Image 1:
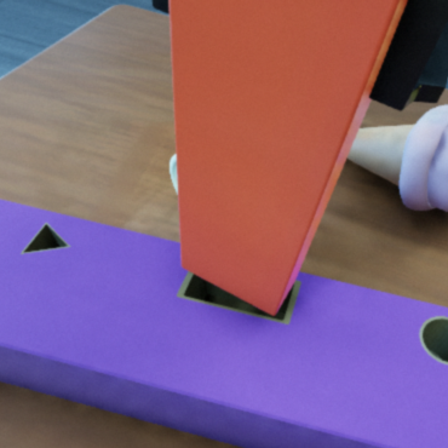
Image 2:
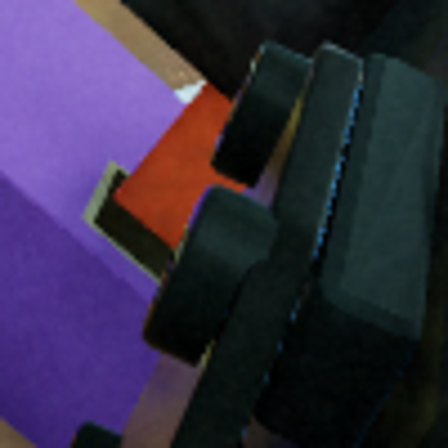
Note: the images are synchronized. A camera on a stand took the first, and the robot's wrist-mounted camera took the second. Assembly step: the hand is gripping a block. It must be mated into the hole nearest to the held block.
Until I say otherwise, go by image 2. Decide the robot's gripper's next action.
Swing the block's tail end 9° down in the image, pivoting on its leading end. Turn it 11° counterclockwise, as seen from its tail end. Then slide it straight in.
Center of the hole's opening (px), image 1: [240, 288]
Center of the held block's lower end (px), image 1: [239, 275]
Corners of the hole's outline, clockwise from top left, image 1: [200, 259], [295, 282], [283, 320], [183, 295]
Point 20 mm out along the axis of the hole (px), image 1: [238, 236]
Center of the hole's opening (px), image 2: [177, 255]
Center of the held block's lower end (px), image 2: [201, 239]
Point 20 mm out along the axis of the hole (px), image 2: [268, 184]
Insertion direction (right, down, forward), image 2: [-0.69, 0.60, 0.41]
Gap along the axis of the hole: 5.4 mm
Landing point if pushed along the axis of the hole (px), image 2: [177, 258]
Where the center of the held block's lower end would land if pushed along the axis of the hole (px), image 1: [239, 287]
